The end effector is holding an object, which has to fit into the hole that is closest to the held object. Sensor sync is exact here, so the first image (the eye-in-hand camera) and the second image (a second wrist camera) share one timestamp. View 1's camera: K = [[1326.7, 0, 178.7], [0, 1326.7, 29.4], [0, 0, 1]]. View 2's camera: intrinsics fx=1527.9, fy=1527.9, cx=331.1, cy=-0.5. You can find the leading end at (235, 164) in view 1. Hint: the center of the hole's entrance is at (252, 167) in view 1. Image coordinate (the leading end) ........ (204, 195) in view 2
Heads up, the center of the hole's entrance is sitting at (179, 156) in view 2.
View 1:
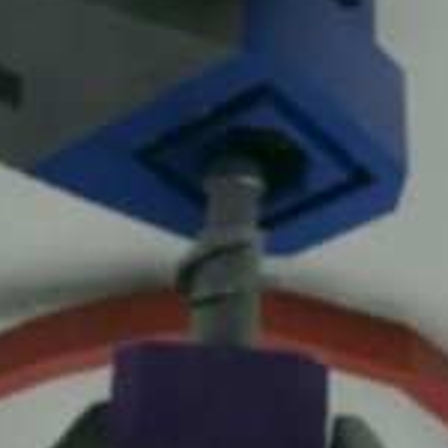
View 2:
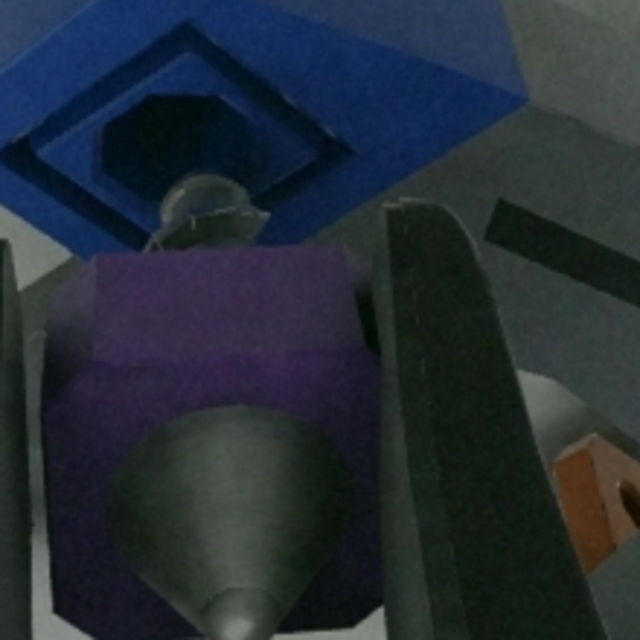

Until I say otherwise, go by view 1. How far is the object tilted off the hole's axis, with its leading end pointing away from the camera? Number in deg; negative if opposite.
-17
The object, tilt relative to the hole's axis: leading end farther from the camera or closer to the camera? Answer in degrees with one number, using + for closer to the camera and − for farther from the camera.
17
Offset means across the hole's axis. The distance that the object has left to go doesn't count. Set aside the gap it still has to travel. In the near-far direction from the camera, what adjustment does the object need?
Move it farther from the camera.
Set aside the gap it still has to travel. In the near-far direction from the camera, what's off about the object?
It's too near the camera.
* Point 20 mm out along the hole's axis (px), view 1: (241, 317)
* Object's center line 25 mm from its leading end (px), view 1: (220, 390)
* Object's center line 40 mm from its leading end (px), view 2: (237, 582)
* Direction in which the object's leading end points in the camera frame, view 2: [-0.12, -0.41, 0.91]
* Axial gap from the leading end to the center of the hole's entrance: 2 mm
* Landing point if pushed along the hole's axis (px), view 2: (203, 177)
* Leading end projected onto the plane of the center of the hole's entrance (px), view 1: (237, 151)
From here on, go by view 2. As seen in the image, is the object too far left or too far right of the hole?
Too far right
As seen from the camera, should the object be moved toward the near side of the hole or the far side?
near
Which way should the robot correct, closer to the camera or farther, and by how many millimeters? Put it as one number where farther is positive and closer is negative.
-3 mm
